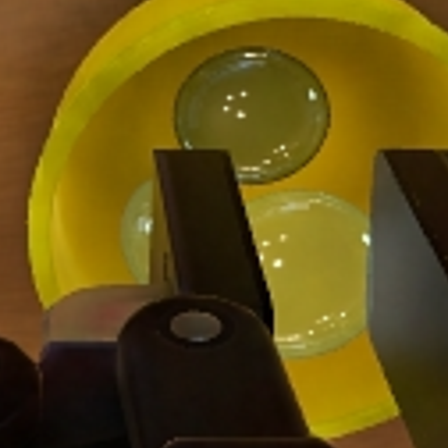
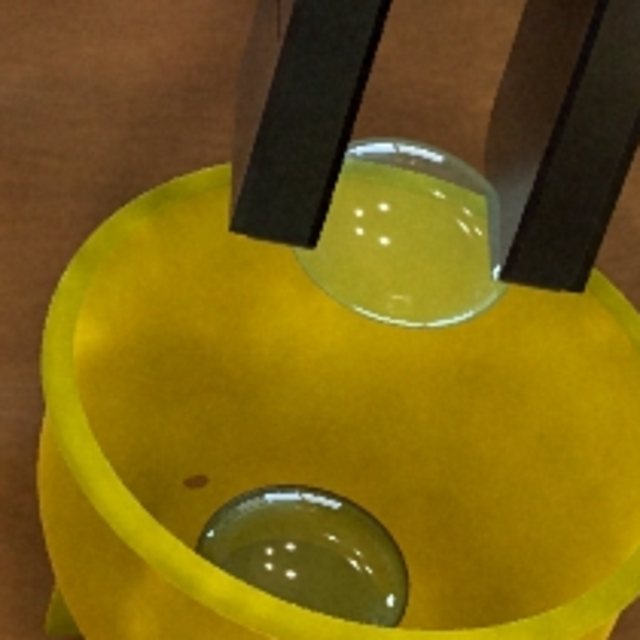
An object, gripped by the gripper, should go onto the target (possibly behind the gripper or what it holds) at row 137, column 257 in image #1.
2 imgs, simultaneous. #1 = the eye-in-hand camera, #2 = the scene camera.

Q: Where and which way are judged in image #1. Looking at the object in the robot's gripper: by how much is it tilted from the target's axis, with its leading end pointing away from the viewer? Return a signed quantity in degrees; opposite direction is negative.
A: -2

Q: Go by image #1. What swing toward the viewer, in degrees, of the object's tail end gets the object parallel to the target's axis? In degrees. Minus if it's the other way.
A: 2

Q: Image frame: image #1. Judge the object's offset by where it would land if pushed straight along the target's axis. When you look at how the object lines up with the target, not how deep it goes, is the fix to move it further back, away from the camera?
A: Yes

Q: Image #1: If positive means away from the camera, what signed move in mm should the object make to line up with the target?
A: +2.0 mm

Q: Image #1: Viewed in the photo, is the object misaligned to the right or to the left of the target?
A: Left

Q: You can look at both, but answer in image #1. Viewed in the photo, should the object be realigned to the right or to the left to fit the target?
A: Right

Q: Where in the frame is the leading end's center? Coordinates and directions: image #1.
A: (289,262)

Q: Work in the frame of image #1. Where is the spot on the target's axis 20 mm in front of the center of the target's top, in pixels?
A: (279,210)

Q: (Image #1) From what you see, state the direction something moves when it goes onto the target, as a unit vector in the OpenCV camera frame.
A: [0.02, -0.40, 0.92]

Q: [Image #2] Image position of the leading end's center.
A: (394,253)

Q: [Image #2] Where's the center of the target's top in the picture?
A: (316,532)

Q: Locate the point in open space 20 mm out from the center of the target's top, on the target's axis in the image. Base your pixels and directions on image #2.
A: (366,388)

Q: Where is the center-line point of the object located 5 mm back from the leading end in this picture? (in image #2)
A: (409,215)

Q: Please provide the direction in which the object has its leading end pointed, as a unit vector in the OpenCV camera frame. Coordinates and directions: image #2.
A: [-0.25, 0.60, 0.76]

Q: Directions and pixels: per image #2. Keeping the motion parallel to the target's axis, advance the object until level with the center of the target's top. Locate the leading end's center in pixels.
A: (304,516)

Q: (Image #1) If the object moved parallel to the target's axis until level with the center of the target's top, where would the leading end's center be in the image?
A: (248,125)

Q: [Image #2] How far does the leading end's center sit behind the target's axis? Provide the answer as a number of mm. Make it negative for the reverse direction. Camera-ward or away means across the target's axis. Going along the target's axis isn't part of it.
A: 1.4
